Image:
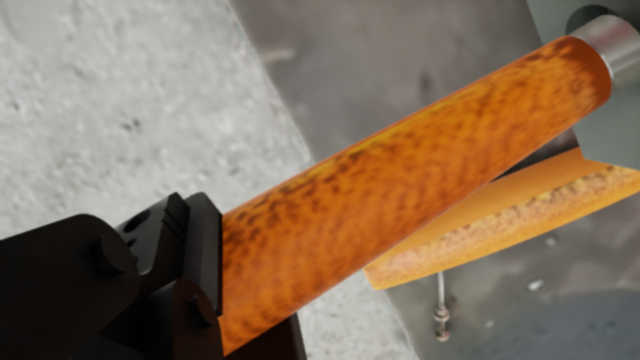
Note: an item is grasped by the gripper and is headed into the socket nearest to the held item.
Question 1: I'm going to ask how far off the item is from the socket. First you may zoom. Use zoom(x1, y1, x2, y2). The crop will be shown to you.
zoom(290, 0, 640, 350)
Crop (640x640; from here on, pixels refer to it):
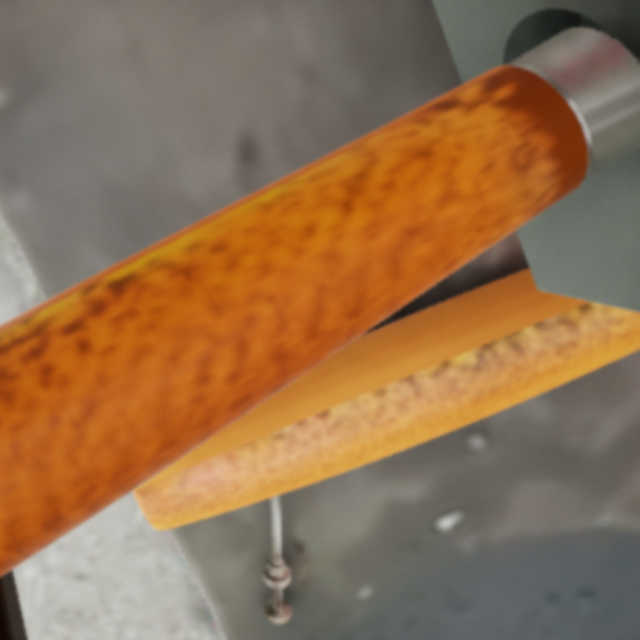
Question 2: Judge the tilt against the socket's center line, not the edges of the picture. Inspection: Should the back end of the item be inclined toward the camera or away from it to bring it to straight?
The back end should be inclined 6° toward the camera.
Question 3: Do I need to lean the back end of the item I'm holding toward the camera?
Yes.
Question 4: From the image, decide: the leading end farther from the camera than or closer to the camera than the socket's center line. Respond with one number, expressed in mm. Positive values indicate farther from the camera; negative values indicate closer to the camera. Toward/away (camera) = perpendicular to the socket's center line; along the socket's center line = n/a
-13.2
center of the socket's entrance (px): (568, 88)
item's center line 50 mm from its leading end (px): (265, 287)
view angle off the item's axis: 57°
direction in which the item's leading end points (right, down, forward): [0.86, -0.51, -0.04]
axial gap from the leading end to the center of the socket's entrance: 5.4 mm
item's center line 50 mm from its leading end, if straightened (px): (276, 283)
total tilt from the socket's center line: 6°
